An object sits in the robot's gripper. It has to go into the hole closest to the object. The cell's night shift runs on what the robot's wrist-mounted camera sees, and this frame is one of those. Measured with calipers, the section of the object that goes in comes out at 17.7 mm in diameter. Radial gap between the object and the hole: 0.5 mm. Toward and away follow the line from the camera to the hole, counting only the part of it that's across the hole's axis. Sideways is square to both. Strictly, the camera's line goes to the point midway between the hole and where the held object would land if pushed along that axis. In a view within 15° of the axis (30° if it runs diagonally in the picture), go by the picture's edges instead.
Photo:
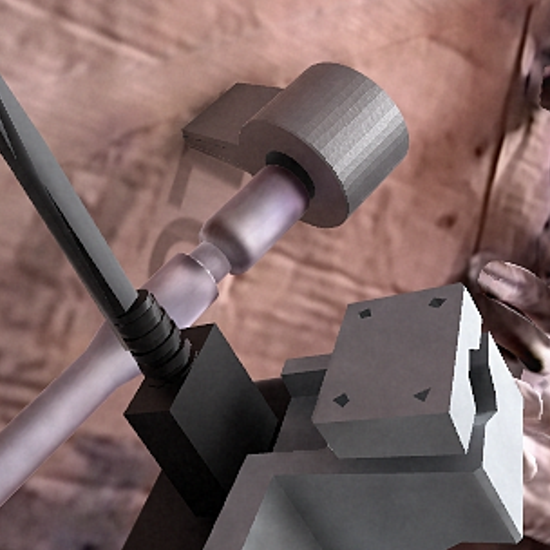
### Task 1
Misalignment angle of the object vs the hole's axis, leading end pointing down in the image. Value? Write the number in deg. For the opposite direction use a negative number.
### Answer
0
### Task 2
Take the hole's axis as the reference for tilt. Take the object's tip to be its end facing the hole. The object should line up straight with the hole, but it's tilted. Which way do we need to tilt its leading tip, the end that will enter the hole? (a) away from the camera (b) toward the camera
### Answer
b
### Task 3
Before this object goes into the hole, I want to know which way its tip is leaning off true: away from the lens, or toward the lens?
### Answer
Away from the lens
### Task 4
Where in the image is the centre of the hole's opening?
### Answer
(289, 176)
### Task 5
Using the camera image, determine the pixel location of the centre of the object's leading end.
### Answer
(286, 187)
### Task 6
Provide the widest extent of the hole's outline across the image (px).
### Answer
64 px
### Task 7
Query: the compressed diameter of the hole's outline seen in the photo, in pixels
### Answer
30 px
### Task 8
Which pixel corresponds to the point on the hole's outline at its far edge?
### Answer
(279, 186)
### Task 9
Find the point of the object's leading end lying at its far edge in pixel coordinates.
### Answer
(275, 198)
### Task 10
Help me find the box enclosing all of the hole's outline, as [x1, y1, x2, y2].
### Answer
[265, 150, 315, 200]
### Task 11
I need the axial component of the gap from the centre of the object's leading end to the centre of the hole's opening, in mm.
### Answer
4 mm
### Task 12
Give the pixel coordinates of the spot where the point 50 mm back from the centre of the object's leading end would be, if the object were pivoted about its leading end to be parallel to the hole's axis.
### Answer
(167, 304)
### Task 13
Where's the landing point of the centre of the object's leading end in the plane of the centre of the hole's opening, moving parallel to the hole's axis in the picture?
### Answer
(294, 180)
